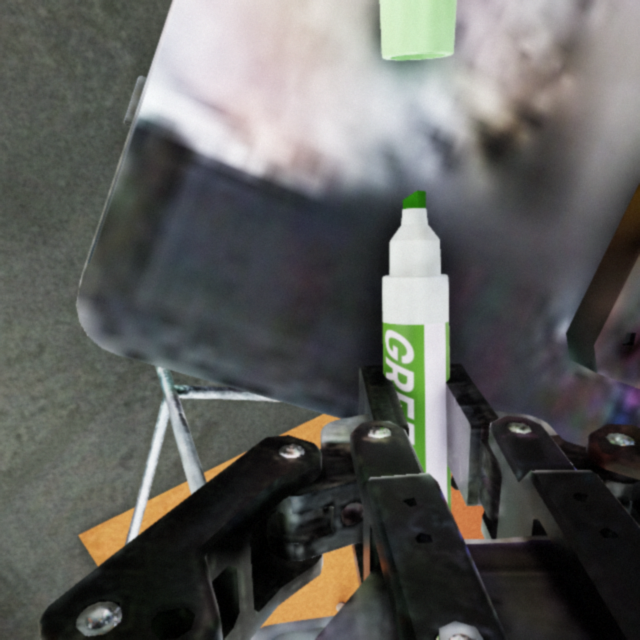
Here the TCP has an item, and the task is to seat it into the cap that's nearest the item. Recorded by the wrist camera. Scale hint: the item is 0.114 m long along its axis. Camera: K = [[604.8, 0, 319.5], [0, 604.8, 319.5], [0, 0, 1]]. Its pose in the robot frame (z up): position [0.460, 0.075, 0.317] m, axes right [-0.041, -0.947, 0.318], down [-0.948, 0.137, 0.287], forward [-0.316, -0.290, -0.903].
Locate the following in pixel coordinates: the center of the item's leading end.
(416, 191)
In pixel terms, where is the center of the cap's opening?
(417, 56)
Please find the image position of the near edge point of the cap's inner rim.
(417, 54)
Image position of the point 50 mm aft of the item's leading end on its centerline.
(418, 383)
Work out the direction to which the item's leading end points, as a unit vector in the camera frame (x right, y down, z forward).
[-0.03, -0.99, -0.10]
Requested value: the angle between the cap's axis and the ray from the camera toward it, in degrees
85°
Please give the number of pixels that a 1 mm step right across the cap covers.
4.2
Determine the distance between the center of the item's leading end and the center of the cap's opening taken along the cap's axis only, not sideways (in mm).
32.0 mm
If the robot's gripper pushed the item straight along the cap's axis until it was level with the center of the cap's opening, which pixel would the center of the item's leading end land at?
(417, 55)
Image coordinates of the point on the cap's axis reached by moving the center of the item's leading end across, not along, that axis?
(416, 190)
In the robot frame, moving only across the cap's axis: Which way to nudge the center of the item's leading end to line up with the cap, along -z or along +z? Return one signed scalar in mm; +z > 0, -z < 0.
-1.9
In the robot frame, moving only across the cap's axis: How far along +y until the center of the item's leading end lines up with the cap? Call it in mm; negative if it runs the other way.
-1.1
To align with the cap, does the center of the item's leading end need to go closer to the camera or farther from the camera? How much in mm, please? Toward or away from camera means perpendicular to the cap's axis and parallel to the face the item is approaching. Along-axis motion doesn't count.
Unclear from this view: probably between 0.0 mm and 12.0 mm farther. I'd look again from closer, or from another side.
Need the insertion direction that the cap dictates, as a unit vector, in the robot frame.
[1.00, 0.00, 0.00]
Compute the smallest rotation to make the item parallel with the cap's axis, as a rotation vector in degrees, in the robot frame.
[0, -12, 5]
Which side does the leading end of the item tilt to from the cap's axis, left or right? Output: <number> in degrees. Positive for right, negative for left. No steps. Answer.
-1
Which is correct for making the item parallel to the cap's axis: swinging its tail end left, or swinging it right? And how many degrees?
left, 1°
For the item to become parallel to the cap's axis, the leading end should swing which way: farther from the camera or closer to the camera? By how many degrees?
closer, 13°
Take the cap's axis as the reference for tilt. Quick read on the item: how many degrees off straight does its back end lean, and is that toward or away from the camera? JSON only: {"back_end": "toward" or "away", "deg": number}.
{"back_end": "toward", "deg": 13}
